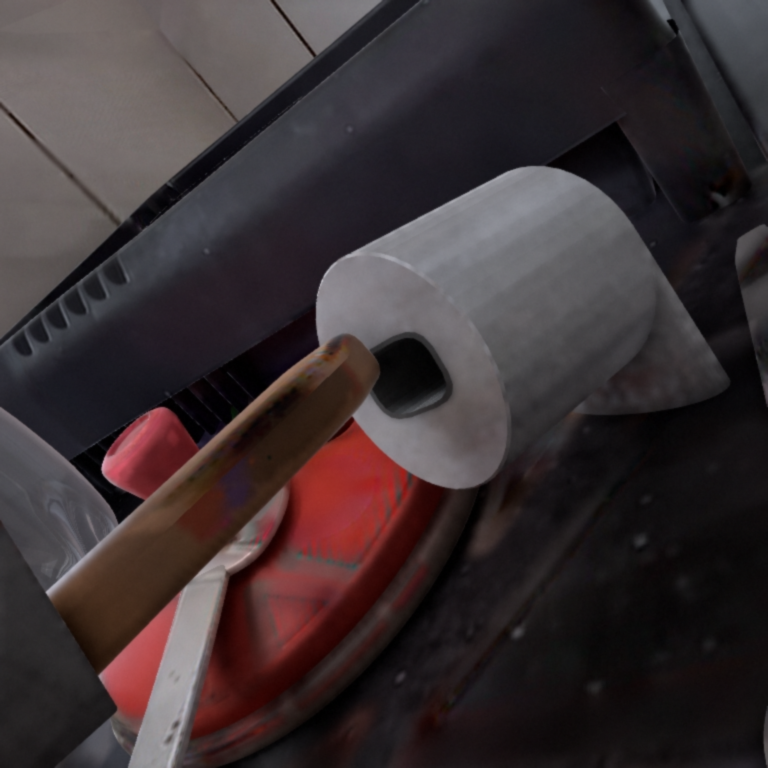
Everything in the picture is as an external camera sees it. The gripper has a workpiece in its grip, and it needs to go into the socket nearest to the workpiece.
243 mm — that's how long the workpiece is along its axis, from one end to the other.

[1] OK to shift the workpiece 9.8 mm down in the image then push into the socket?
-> Not yet. Swing the workpiece's tail end 10 deg up in the image and 6 deg farther from the camera, pivoting on its leading end. Then make that move, and guide it straight in.
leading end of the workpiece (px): x=351, y=359
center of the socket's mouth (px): x=402, y=377
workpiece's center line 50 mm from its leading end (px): x=197, y=512
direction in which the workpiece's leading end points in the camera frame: [0.54, -0.58, 0.61]
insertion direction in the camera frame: [0.70, -0.47, 0.53]
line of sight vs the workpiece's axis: 53 deg
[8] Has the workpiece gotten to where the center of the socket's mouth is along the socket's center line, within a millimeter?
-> no
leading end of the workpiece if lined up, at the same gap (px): x=374, y=396
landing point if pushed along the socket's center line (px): x=380, y=341
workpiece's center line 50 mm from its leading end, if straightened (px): x=158, y=479
